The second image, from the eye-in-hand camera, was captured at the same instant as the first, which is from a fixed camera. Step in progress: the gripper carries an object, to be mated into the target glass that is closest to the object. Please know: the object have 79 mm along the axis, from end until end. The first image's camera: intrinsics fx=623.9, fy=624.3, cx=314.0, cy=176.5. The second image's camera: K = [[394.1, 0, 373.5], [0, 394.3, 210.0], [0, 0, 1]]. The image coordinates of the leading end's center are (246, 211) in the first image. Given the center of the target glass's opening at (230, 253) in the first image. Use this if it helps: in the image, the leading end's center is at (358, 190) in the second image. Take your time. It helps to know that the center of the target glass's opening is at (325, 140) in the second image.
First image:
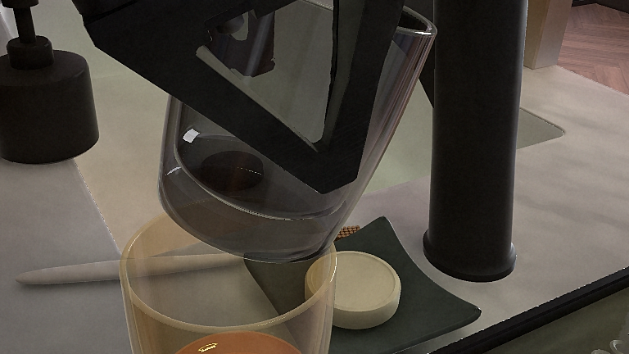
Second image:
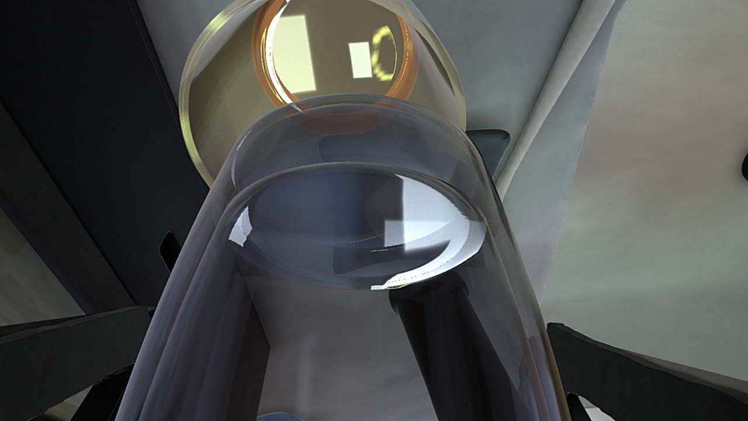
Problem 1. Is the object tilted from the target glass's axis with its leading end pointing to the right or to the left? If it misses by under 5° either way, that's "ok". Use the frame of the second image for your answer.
ok
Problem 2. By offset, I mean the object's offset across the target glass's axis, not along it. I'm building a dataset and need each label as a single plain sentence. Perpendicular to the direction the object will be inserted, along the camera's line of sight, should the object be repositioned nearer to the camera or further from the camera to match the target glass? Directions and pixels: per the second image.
It should be repositioned nearer to the camera.
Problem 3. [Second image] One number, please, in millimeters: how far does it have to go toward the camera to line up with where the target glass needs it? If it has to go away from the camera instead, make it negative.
+8.1 mm
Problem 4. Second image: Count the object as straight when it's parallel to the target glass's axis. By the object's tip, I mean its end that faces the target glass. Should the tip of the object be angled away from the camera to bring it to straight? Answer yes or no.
yes
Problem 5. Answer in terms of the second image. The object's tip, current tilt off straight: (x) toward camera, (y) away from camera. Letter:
x
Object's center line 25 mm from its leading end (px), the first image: (269, 146)
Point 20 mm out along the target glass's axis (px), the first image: (228, 203)
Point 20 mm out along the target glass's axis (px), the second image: (320, 183)
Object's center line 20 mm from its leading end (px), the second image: (355, 262)
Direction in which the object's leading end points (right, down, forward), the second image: [0.01, -0.82, 0.57]
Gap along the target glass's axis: 9.7 mm
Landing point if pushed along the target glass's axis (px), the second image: (358, 169)
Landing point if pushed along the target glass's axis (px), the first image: (247, 234)
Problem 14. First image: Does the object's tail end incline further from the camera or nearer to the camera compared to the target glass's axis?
Further
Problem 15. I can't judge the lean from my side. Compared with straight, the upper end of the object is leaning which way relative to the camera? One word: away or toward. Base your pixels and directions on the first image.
away
